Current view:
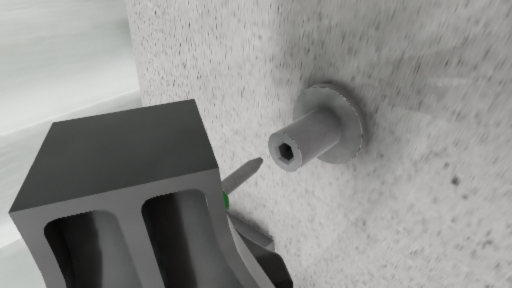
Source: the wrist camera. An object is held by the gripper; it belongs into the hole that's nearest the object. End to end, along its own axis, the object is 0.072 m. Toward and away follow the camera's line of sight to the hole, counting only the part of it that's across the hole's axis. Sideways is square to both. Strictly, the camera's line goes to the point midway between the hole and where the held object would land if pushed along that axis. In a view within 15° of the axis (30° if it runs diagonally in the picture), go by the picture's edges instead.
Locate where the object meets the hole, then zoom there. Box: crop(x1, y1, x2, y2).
crop(190, 120, 310, 240)
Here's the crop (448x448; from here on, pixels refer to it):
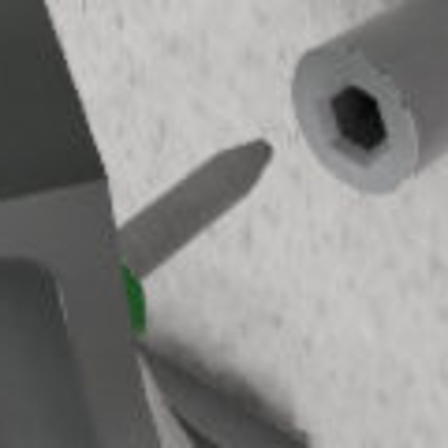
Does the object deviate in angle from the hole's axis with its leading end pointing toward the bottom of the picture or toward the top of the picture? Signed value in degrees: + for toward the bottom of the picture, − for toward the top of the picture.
-5
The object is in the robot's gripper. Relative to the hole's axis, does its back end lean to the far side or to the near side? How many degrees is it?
Near side, 3°
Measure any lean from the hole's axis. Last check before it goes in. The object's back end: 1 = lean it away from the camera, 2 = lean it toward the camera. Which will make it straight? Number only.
1
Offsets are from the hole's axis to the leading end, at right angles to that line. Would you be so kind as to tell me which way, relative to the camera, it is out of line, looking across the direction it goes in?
Away from the camera
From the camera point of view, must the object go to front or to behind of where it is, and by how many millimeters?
To front, 9.1 mm
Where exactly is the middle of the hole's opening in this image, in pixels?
[350, 121]
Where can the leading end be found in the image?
[265, 147]
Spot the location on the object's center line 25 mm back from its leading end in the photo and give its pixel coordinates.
[138, 247]
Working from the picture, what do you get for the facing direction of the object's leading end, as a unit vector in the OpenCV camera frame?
[0.63, -0.46, 0.62]
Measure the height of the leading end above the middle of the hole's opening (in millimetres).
7.5 mm
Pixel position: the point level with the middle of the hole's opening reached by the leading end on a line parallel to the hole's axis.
[303, 124]
